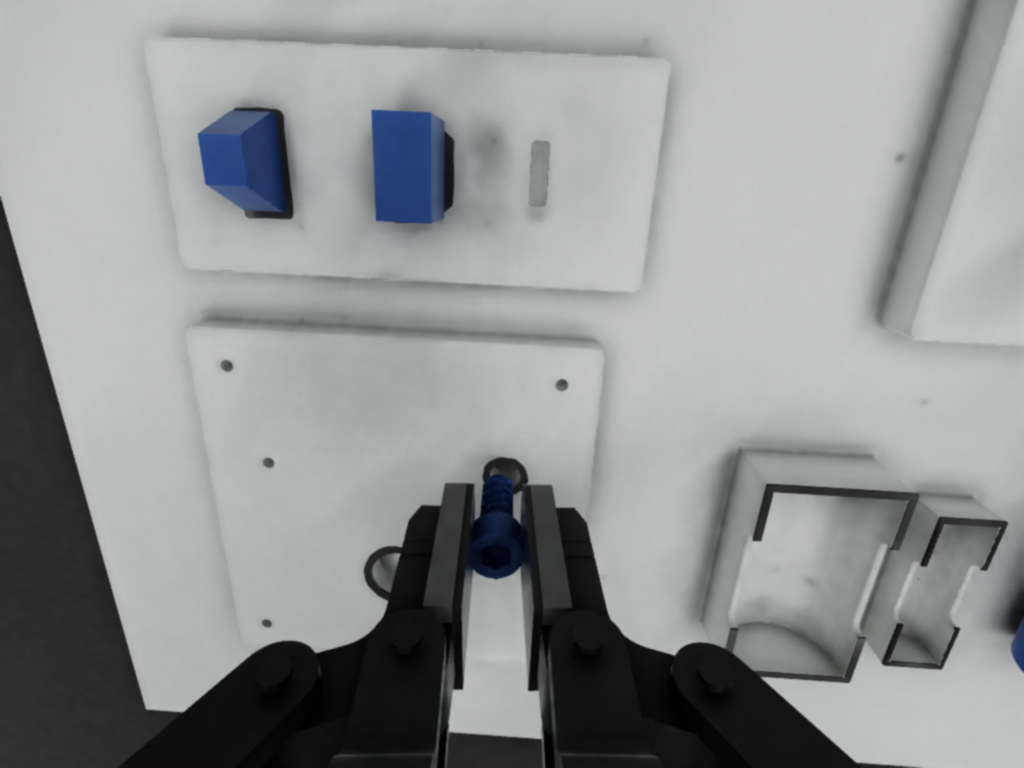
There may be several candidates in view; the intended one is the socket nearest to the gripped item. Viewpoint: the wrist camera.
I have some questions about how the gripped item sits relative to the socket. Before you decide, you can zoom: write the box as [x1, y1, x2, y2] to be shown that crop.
[420, 400, 570, 550]
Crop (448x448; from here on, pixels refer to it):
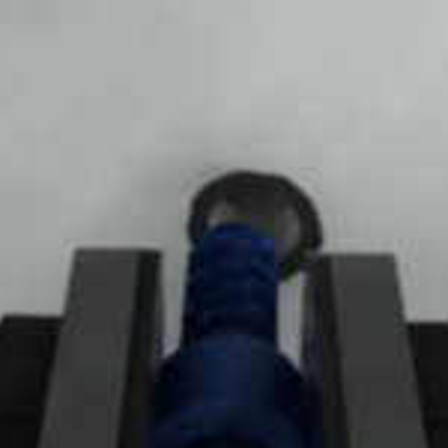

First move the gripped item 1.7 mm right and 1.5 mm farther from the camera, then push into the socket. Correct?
No. Tilt the gripped item's back end 4° left, pivoting on its leading end. Then make that move, and guide it straight in.

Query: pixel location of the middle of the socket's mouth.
[253, 229]

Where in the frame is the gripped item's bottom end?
[232, 257]

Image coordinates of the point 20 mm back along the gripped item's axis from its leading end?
[230, 398]

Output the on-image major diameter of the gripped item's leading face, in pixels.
91 px

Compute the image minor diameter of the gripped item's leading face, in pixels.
77 px

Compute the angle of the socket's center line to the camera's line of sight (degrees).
31°

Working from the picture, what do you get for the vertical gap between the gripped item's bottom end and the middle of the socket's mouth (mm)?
7.7 mm

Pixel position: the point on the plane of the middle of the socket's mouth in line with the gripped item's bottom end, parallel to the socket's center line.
[238, 214]

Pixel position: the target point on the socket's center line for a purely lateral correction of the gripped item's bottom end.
[249, 273]
